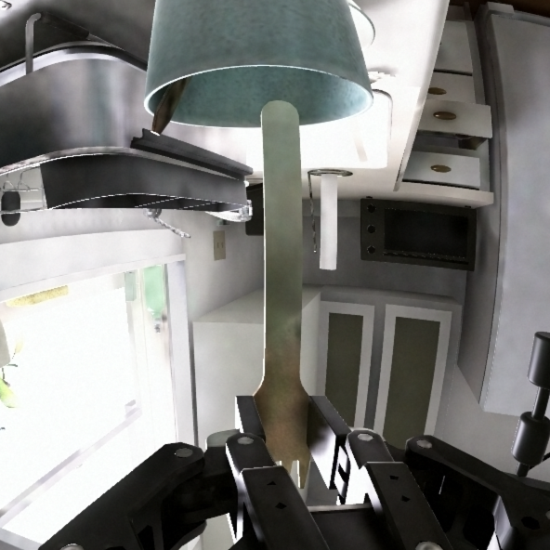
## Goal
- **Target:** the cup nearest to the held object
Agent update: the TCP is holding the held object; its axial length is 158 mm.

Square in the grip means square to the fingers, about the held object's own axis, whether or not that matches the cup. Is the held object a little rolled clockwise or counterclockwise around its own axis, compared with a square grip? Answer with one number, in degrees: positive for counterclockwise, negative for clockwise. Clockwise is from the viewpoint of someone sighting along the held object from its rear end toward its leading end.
-1
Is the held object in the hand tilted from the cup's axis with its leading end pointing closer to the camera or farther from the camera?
farther
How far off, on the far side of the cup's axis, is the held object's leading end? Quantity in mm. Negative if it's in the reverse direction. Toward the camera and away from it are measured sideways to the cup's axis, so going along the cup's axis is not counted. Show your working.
Leading end at x=279, y=101, cup at x=259, y=103
Gap along the axis ≈ 2.0 mm
Pushed straight in, it lands at x=278, y=96
Its miss has a component of 6.5 px closer to the camera
Scale that way ≈ 0.72 px/mm
Offset = 6.5 / 0.72 = 9.0 mm
So: -9.0
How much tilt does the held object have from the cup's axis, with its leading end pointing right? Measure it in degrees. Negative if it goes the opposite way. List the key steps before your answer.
Leading end at x=279, y=101
50 mm back along its center line: x=283, y=225
If it were straight, that would be at x=284, y=226
The difference has a component of 1.3 px left
At about 2.68 px/mm, that's 1.3 / 2.68 = 0.5 mm
Its rear end leans asin(0.5 / 50) = 1° that way, so its leading end points right
So: +1
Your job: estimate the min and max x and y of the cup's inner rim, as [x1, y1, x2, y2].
[148, 66, 368, 127]
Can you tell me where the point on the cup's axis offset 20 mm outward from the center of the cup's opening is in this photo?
x=261, y=149
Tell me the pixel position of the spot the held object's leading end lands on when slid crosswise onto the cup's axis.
x=259, y=108
